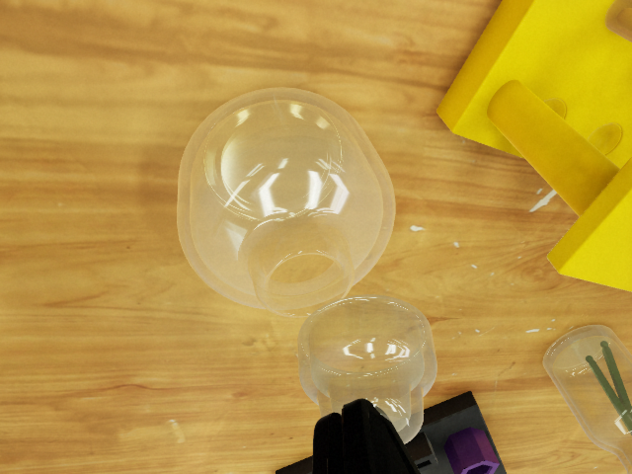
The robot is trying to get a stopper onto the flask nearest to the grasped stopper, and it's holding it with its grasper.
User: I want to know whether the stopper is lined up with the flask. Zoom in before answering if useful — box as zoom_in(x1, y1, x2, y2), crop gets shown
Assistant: zoom_in(170, 140, 470, 440)
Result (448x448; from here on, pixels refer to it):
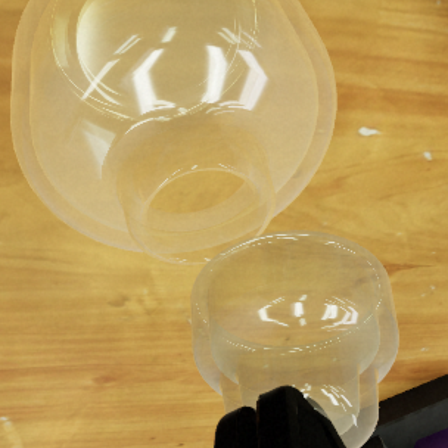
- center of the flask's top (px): [203, 217]
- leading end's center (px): [289, 294]
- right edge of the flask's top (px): [274, 196]
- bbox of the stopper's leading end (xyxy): [190, 226, 389, 352]
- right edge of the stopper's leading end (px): [389, 279]
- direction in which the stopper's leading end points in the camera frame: [-0.01, -0.66, 0.75]
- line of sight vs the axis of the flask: 46°
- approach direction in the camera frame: [-0.20, -0.63, 0.75]
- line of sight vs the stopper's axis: 52°
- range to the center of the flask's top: 16.3 cm
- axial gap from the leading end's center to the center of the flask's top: 15.4 mm
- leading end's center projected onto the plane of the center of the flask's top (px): [270, 238]
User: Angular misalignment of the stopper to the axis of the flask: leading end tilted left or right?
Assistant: right
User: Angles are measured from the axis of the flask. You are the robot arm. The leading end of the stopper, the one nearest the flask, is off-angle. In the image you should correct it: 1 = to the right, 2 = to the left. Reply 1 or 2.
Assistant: 2
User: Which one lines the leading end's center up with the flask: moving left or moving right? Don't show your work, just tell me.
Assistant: left
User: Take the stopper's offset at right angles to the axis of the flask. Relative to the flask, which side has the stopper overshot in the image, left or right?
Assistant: Right
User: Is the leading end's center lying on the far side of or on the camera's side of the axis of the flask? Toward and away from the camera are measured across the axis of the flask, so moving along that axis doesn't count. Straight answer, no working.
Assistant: far side
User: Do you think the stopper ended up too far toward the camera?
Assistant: No
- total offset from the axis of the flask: 16.8 mm
